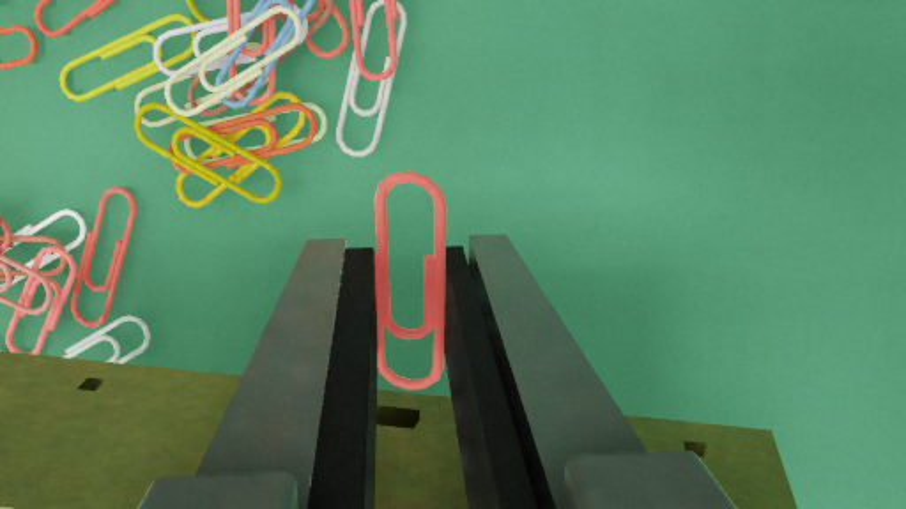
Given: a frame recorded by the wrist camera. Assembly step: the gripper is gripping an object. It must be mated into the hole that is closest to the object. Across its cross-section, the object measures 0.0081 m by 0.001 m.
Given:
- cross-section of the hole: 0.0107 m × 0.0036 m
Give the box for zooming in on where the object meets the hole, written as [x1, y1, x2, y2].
[140, 29, 620, 509]
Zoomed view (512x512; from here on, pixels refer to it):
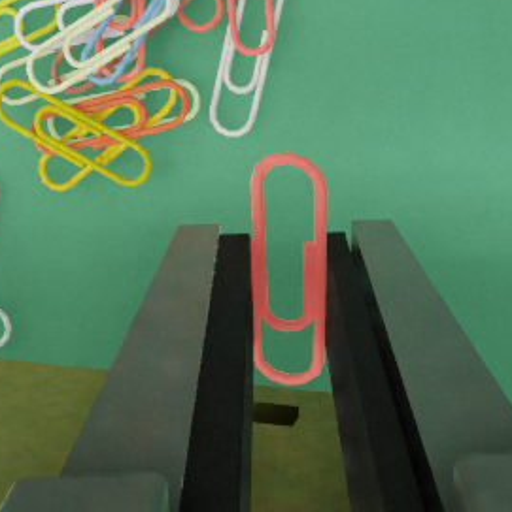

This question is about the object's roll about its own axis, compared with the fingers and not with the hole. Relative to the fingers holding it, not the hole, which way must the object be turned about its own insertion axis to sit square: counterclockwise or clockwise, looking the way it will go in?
Counterclockwise

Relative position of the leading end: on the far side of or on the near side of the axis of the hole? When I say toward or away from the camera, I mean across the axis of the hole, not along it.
near side

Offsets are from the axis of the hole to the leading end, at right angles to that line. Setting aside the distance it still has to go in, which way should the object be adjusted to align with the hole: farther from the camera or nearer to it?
Farther

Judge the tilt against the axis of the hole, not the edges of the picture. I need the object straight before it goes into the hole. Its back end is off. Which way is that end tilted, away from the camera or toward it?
Toward the camera.

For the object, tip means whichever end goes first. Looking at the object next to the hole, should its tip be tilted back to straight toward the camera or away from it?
Its tip should be tilted back toward the camera.

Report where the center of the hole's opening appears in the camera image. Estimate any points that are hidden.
(253, 411)

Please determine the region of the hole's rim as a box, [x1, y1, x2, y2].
[206, 398, 299, 426]

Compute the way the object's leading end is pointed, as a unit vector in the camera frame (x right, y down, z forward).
[-0.02, 0.85, 0.52]

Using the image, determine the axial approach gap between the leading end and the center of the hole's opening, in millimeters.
5.9 mm

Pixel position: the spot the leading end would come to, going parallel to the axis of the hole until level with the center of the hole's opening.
(288, 427)

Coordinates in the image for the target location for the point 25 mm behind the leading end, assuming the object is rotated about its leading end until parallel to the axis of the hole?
(283, 167)
